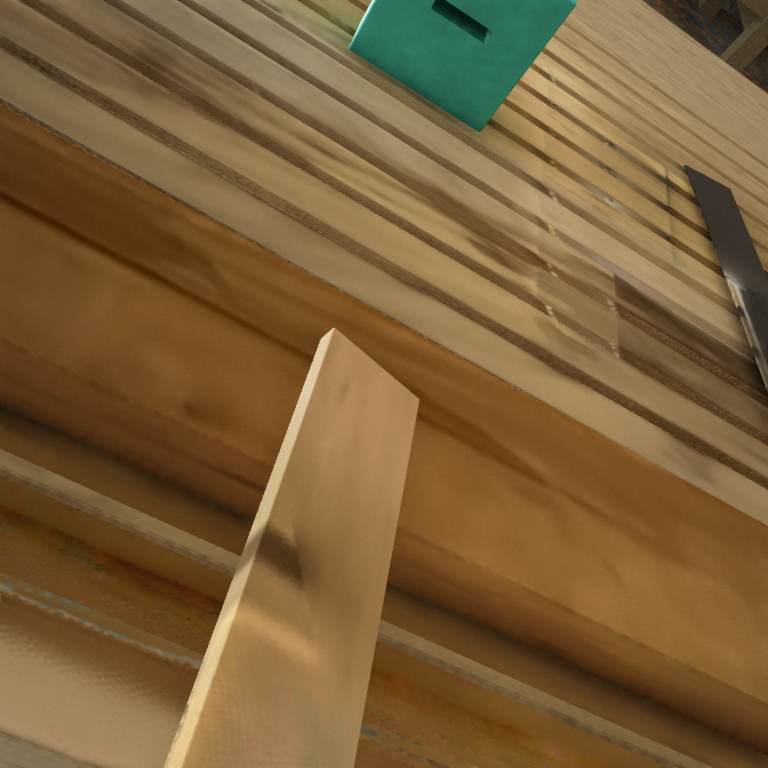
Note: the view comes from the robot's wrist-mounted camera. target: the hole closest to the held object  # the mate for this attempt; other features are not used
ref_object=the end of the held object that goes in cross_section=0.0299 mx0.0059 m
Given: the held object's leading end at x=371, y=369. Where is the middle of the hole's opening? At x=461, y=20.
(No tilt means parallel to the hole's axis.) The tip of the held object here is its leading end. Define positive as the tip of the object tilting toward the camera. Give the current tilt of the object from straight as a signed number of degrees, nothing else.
-9

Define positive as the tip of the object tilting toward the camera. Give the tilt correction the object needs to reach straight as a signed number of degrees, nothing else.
9
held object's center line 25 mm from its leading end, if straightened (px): x=351, y=444
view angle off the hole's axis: 24°
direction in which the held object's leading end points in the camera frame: [0.15, -0.62, 0.77]

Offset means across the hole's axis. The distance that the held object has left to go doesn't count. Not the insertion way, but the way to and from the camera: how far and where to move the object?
19 mm farther from the camera
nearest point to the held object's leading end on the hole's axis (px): x=356, y=413
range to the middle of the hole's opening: 42.6 cm

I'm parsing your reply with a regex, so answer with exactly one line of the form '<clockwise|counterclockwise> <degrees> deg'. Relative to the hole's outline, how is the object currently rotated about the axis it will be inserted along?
clockwise 11 deg

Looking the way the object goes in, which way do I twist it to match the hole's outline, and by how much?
Counterclockwise, 11°
